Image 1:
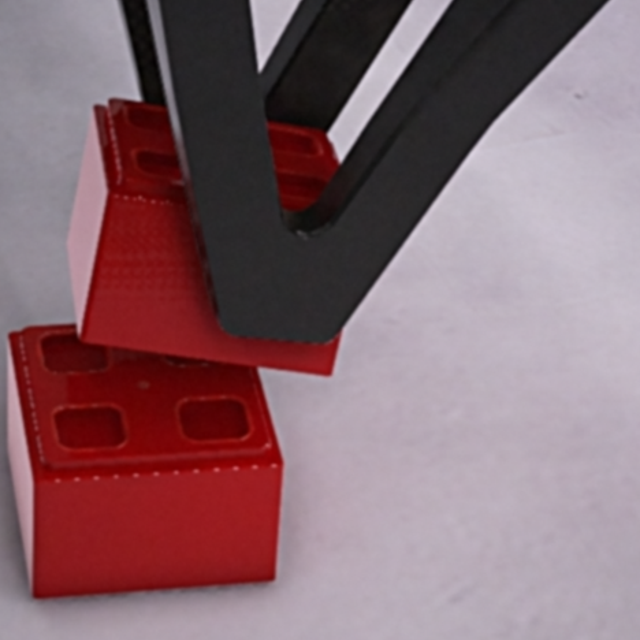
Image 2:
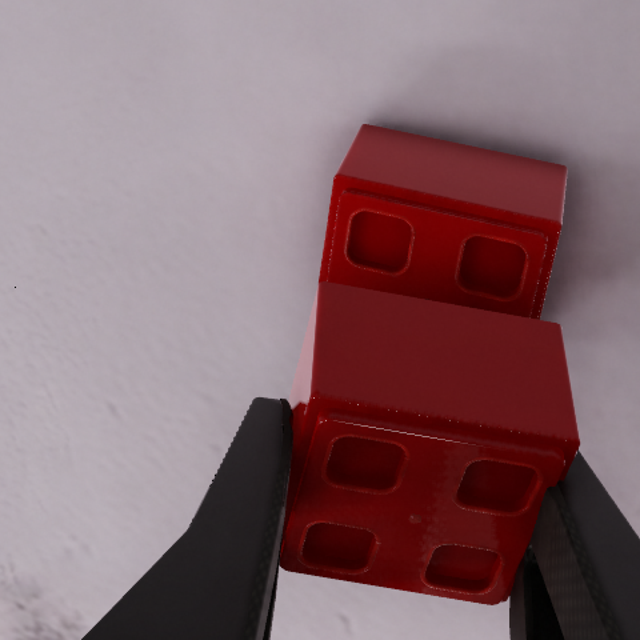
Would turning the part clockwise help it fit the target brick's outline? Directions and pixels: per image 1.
No.
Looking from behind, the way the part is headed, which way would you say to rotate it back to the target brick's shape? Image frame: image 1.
Counterclockwise.
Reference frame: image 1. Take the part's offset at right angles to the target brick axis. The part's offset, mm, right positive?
6.2 mm
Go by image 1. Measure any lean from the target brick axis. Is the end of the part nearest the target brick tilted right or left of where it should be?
left
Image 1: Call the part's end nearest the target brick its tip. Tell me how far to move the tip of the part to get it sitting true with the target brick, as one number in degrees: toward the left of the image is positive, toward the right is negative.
-8.7°
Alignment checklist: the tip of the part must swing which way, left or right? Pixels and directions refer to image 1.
right
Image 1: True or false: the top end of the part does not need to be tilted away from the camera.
True
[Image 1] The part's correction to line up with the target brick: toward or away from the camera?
Toward
